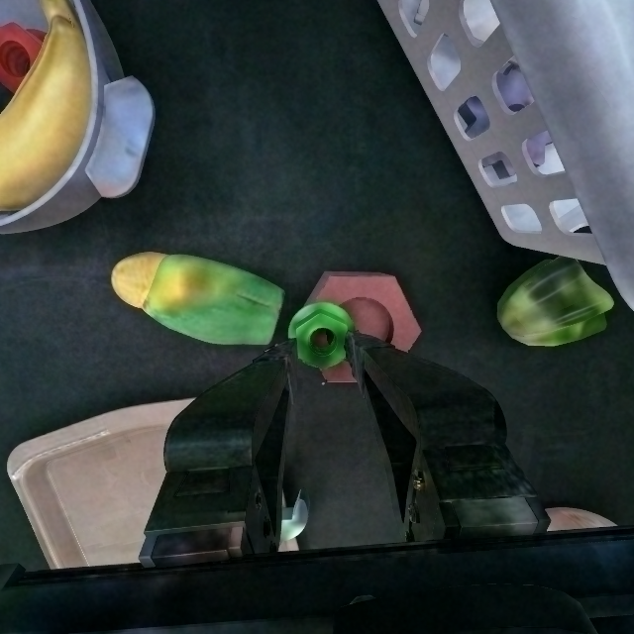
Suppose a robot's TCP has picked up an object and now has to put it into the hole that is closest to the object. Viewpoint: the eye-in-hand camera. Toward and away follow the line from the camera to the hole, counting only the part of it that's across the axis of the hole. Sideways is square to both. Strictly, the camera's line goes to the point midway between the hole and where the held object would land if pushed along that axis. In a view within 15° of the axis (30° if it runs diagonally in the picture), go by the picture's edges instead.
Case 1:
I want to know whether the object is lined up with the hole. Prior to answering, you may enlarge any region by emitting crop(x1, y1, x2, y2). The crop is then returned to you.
crop(220, 220, 450, 450)
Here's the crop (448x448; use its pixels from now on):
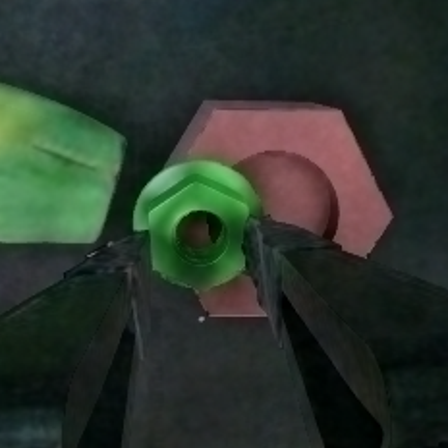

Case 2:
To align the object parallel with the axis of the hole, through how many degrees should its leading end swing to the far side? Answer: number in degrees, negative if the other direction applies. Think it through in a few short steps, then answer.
If it were straight, the object would be seen about 16° from end-on
It's seen about 13° from end-on
Its rear end leans 16 - 13 = 3° to the near side, so its leading end points to the far side
=> -3
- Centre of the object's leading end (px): (198, 224)
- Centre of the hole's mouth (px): (273, 216)
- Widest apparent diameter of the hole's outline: 134 px
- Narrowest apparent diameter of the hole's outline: 127 px
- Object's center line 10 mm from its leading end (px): (199, 234)
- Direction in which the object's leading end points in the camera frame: [-0.01, -0.17, 0.98]
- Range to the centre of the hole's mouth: 16.2 cm
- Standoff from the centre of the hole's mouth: 1.1 mm
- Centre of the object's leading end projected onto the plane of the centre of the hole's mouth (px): (198, 223)
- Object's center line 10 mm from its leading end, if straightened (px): (201, 235)
